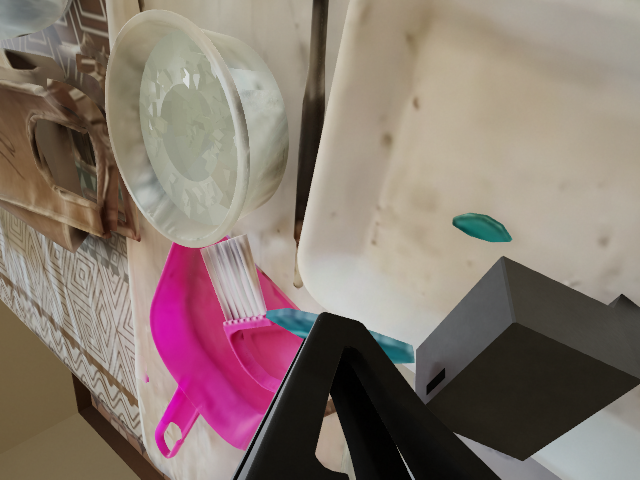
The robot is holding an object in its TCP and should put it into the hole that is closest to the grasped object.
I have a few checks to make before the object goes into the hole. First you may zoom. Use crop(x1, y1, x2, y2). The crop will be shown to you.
crop(380, 310, 480, 410)
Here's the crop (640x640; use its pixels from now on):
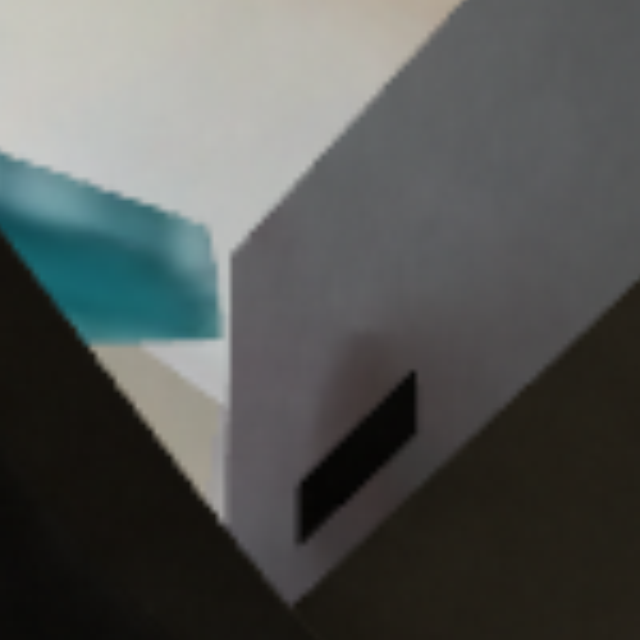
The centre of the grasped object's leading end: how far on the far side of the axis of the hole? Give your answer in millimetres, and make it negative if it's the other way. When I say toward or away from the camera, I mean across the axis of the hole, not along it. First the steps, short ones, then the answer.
Leading end at (225, 308), hole at (356, 458)
Gap along the axis ≈ 6.3 mm
Pushed straight in, it lands at (334, 356)
Its miss has a component of 56.5 px farther from the camera
Scale that way ≈ 8.62 px/mm
Offset = 56.5 / 8.62 = 6.6 mm
Answer: 6.6
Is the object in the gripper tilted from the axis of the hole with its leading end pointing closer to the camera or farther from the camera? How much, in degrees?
7° farther
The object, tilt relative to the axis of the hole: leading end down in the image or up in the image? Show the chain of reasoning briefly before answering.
Leading end at (225, 308)
10 mm back along its center line: (51, 255)
If it were straight, that would be at (50, 232)
The difference has a component of 21.0 px down in the image
At about 20.2 px/mm, that's 21.0 / 20.2 = 1.0 mm
Its tail end leans asin(1.0 / 10) = 6° that way, so its leading end points up in the image
Answer: Up
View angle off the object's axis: 62°
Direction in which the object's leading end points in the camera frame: [0.92, 0.32, 0.24]
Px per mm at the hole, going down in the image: 20.9
